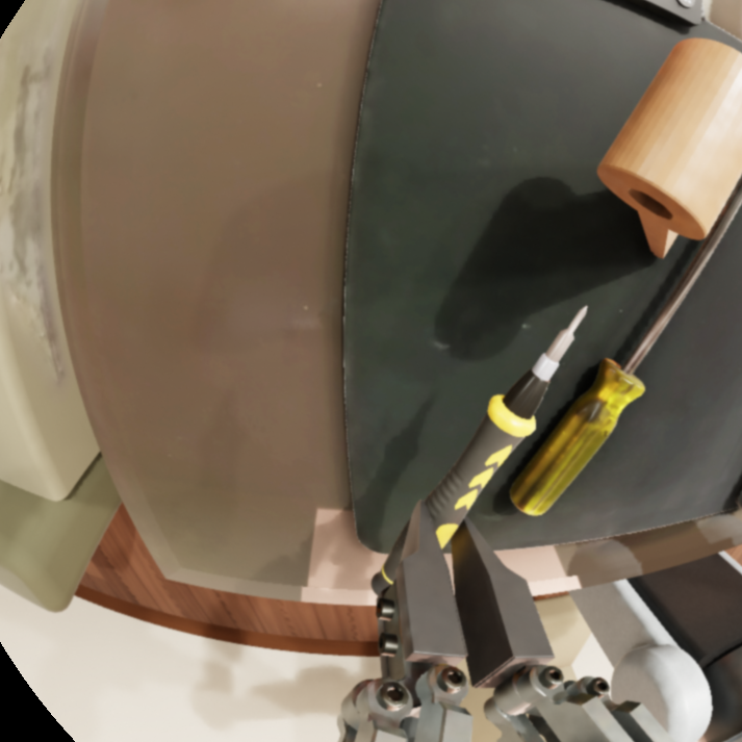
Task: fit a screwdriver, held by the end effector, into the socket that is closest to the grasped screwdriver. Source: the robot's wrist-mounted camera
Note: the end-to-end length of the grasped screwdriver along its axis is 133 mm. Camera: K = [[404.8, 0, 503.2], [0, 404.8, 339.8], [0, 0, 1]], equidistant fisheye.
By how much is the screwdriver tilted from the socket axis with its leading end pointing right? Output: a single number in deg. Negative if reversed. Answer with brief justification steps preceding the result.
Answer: Leading end at [586, 305]
50 mm back along its center line: [486, 451]
If it were straight, that would be at [486, 454]
The difference has a component of 1.8 px left
At about 3.48 px/mm, that's 1.8 / 3.48 = 0.5 mm
Its tail end leans asin(0.5 / 50) = 1° that way, so its leading end points right
Answer: 1
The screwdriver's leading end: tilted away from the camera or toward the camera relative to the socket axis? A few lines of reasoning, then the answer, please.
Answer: If it were straight, the screwdriver would be seen about 93° from end-on
It's seen about 95° from end-on
Its tail end leans 95 - 93 = 2° away from the camera, so its leading end points toward the camera
Answer: Toward
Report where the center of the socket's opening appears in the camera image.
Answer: [650, 204]
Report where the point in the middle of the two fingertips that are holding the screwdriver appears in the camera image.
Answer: [436, 506]
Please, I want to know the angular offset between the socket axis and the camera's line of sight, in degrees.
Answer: 76°
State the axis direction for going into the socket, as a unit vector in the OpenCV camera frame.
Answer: [0.52, -0.82, -0.24]
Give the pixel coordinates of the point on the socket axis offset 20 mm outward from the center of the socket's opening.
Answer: [610, 268]
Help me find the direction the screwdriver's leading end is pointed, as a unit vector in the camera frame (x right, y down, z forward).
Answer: [0.52, -0.81, -0.26]
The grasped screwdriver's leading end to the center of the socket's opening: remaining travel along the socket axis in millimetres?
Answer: 31.4 mm
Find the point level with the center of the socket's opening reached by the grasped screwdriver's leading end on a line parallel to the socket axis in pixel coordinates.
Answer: [651, 203]
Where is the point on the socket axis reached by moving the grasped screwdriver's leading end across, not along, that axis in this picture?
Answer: [586, 305]
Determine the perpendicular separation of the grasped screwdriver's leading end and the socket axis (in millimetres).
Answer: 1.8 mm
